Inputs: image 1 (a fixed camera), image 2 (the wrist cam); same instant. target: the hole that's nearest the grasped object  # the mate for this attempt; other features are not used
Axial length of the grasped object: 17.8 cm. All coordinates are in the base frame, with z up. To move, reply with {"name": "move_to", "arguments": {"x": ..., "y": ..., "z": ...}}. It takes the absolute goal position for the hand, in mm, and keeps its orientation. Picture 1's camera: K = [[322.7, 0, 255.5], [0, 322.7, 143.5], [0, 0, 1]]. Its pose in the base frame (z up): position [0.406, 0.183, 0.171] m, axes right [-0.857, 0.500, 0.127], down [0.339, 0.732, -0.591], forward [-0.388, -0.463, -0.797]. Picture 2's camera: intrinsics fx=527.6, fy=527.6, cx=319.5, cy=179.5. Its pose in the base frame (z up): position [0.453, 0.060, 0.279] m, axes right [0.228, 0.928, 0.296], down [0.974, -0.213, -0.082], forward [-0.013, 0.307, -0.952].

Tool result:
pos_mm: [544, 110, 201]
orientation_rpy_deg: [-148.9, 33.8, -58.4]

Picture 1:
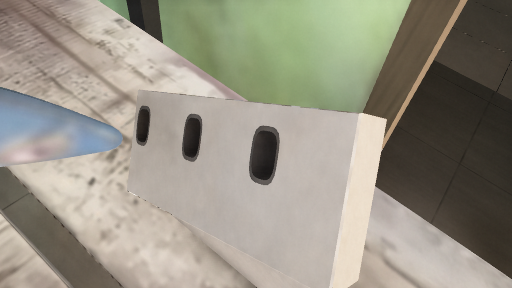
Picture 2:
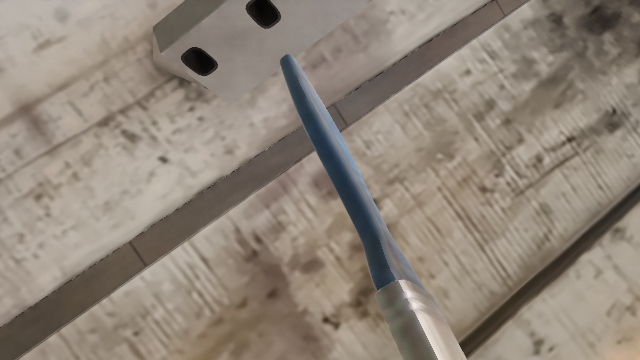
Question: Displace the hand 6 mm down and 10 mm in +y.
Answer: {"name": "move_to", "arguments": {"x": 544, "y": 120, "z": 195}}
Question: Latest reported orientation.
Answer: [-148.9, 33.8, -58.4]
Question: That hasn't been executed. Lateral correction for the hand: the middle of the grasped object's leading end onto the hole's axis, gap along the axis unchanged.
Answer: {"name": "move_to", "arguments": {"x": 543, "y": 109, "z": 202}}
